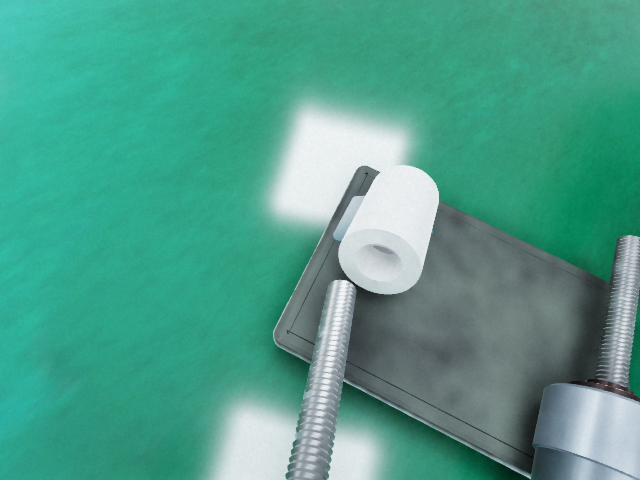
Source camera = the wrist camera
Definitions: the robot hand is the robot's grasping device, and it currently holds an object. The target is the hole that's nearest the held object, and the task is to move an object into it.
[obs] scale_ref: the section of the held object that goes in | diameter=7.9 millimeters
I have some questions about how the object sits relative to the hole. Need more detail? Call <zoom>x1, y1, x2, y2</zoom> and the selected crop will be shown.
<zoom>280, 190, 460, 370</zoom>
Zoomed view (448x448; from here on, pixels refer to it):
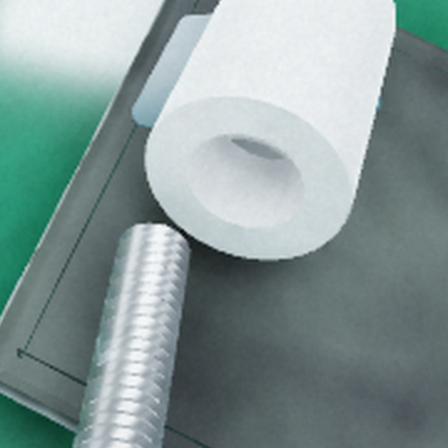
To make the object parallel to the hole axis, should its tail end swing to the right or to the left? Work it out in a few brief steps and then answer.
Leading end at (154, 249)
20 mm back along its center line: (125, 403)
If it were straight, that would be at (89, 391)
The difference has a component of 37.8 px to the right
At about 10.6 px/mm, that's 37.8 / 10.6 = 3.6 mm
Its tail end leans asin(3.6 / 20) = 10° that way, so its leading end points to the left
Answer: left
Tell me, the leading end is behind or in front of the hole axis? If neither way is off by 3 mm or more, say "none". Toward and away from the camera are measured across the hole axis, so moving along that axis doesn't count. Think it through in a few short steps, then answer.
Leading end at (154, 249), hole at (244, 182)
Gap along the axis ≈ 8.7 mm
Pushed straight in, it lands at (177, 199)
Its miss has a component of 42.1 px away from the viewer
Scale that way ≈ 6.38 px/mm
Offset = 42.1 / 6.38 = 6.6 mm
Answer: behind
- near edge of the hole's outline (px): (263, 139)
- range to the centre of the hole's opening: 10.9 cm
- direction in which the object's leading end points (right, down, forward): [0.18, -0.63, 0.75]
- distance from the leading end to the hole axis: 9.1 mm
